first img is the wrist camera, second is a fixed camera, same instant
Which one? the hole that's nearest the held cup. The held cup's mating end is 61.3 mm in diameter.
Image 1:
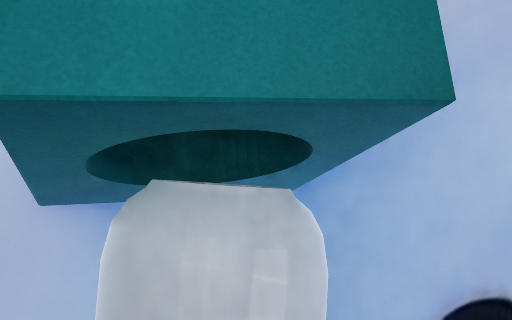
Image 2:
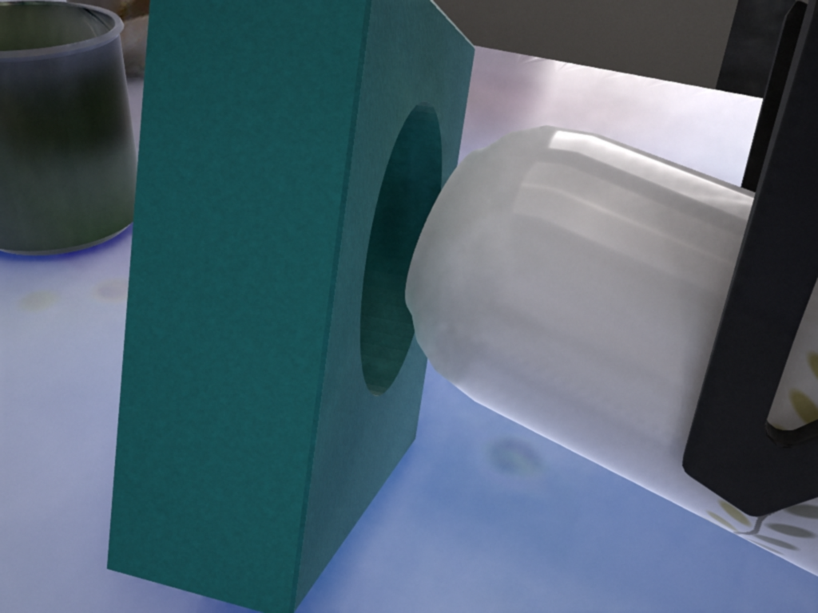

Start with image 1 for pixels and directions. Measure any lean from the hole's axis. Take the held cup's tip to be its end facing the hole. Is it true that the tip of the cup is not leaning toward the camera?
No

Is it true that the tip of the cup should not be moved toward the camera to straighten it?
Yes

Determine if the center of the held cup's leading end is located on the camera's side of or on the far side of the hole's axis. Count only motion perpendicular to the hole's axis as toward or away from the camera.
Camera's side

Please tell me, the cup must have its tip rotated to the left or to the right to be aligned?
To the left.

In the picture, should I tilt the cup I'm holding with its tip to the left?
Yes

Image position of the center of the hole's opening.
(201, 163)

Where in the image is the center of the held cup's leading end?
(221, 184)

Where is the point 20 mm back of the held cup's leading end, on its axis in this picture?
(216, 256)

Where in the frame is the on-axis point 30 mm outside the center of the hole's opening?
(209, 269)

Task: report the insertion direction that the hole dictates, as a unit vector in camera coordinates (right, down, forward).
[-0.10, -0.97, 0.23]

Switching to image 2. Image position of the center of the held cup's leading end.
(447, 231)

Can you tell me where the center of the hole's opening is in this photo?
(406, 251)

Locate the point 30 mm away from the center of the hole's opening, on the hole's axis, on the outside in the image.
(544, 275)

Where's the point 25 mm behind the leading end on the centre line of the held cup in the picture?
(552, 277)

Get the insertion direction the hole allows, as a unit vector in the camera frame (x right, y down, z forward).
[-0.96, -0.18, 0.20]

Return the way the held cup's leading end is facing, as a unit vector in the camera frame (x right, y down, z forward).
[-0.88, -0.42, 0.25]

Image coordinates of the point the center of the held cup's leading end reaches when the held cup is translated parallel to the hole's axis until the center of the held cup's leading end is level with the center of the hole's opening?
(414, 225)

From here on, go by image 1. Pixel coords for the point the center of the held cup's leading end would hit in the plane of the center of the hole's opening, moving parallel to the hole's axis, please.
(219, 158)
